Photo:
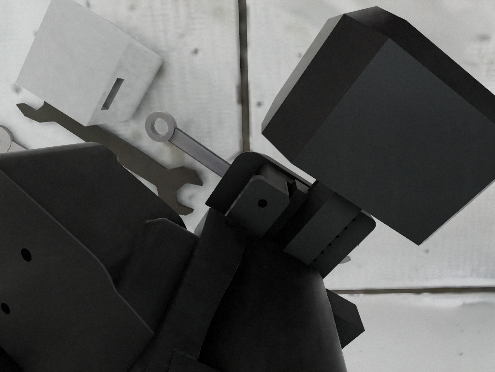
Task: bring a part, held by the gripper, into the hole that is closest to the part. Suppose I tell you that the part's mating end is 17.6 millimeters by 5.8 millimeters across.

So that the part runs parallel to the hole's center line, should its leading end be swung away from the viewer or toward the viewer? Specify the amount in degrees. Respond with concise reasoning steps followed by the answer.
If it were straight, the part would be seen about 77° from end-on
It's seen about 74° from end-on
Its rear end leans 77 - 74 = 3° toward the viewer, so its leading end points away from the viewer
So: Toward, 3°
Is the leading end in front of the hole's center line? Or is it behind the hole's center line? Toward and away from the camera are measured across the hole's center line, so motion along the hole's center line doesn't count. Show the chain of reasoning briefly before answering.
Leading end at (148, 118), hole at (112, 94)
Gap along the axis ≈ 26.7 mm
Pushed straight in, it lands at (108, 91)
Its miss has a component of 4.9 px toward the viewer
Scale that way ≈ 0.67 px/mm
Offset = 4.9 / 0.67 = 7.3 mm
So: In front
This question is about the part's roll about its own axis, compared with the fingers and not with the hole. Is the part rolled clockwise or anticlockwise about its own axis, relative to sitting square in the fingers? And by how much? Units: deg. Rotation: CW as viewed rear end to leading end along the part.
Clockwise, 5°
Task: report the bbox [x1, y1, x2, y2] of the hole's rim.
[100, 77, 124, 110]
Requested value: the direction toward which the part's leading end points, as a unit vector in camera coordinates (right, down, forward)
[-0.83, -0.55, -0.10]
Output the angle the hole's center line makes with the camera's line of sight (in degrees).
70°
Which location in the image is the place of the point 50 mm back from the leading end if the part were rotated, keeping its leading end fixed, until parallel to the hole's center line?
(219, 164)
